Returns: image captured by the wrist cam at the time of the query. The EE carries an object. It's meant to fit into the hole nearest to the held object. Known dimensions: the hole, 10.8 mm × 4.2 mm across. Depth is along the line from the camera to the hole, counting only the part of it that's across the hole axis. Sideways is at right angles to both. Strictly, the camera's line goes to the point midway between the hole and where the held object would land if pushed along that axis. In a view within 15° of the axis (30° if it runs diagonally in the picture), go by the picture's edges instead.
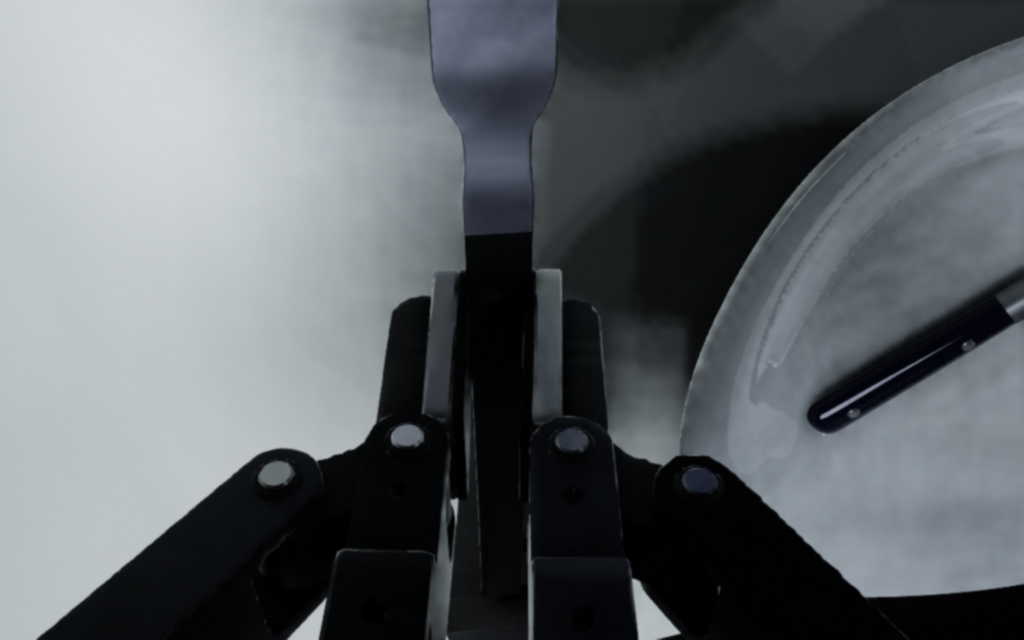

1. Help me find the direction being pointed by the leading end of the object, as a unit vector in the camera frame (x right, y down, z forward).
[0.00, 0.75, 0.67]
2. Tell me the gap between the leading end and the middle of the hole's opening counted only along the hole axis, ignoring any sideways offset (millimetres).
1.6 mm
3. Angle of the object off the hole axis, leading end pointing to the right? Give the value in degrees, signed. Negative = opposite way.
-13.8
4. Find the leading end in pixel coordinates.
x=501, y=593
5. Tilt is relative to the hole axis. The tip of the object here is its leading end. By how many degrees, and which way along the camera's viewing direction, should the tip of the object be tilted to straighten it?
6.0° toward the camera
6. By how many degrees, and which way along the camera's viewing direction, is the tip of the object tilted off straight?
6.0° away from the camera
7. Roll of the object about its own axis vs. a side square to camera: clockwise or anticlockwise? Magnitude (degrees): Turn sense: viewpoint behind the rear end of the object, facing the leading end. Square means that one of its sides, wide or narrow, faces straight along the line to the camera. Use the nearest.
anticlockwise, 4.8°
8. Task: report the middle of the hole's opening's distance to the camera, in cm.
24.6 cm
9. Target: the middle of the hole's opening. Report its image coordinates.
x=516, y=593
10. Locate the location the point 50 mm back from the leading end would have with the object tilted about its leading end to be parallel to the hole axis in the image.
x=441, y=472
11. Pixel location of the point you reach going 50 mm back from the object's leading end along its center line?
x=500, y=468
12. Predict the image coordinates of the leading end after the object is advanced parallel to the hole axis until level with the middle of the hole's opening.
x=502, y=597
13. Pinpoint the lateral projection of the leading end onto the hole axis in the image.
x=515, y=589
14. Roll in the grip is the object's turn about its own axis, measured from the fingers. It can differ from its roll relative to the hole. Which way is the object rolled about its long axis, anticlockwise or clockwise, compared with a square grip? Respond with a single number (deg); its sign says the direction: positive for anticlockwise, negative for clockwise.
6.5
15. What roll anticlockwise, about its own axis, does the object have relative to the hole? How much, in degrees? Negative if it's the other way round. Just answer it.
7.6
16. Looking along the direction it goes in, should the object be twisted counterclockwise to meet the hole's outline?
No.
